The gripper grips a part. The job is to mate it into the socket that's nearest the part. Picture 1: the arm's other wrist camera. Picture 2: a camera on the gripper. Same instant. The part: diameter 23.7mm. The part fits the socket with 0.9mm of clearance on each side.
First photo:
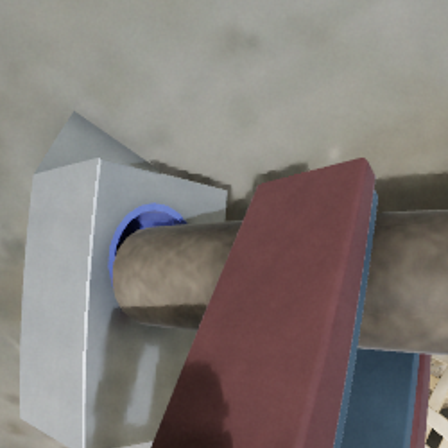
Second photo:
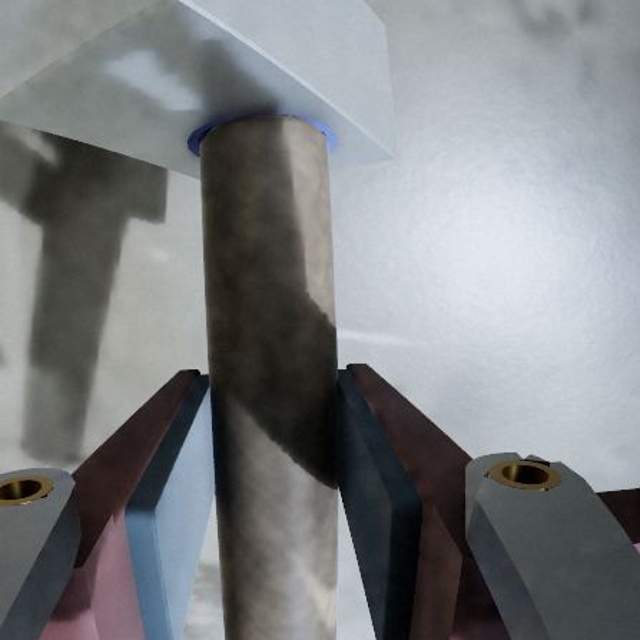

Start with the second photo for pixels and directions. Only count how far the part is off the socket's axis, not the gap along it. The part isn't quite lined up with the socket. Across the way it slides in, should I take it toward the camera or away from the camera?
away
